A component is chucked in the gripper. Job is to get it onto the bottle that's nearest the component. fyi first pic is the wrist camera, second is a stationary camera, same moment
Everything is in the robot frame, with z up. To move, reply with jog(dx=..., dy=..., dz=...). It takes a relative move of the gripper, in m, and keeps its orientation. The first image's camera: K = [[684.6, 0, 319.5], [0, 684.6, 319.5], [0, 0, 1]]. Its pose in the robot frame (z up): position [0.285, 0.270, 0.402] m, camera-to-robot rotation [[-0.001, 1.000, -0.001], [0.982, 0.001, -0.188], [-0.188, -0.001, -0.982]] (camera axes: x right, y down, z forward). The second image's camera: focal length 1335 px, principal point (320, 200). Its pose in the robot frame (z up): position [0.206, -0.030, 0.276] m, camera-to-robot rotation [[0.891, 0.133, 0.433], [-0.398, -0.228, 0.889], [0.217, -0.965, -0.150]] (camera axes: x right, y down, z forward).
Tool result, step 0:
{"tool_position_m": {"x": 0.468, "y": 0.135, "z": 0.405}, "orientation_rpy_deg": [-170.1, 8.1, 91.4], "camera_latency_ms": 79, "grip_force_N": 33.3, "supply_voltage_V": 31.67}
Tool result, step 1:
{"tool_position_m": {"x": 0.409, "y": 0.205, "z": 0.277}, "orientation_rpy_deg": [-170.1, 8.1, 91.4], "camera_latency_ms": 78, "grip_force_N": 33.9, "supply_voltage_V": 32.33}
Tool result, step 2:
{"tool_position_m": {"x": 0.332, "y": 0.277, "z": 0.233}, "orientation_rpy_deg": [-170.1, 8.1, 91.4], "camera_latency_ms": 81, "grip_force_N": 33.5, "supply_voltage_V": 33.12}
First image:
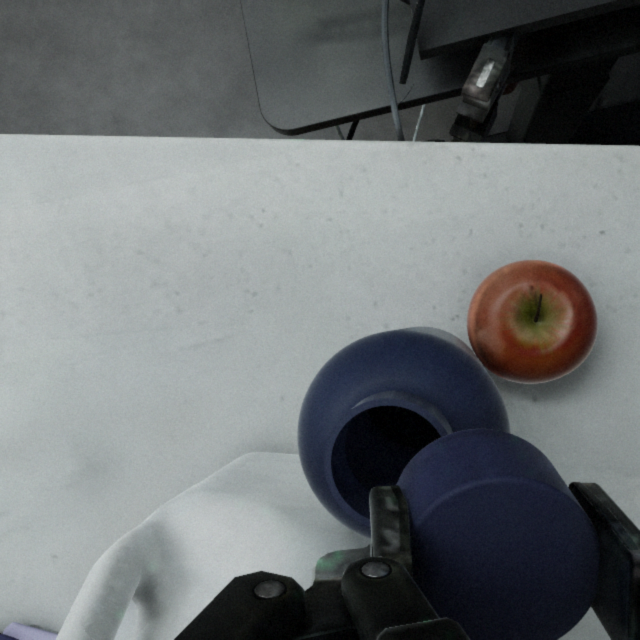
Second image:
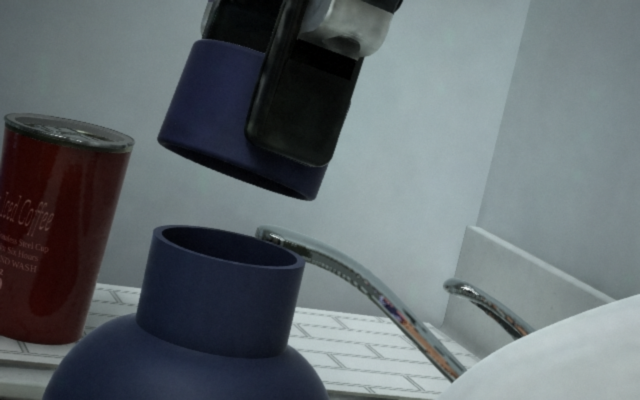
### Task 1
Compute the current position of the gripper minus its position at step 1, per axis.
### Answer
{"x": -0.077, "y": 0.072, "z": -0.044}

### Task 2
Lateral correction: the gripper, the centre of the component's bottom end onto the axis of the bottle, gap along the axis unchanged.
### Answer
jog(dx=-0.007, dy=-0.023, dz=0.000)

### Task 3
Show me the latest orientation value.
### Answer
[-170.1, 8.1, 91.4]

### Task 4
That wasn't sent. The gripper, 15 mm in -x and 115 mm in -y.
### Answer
jog(dx=-0.015, dy=-0.115, dz=0.000)
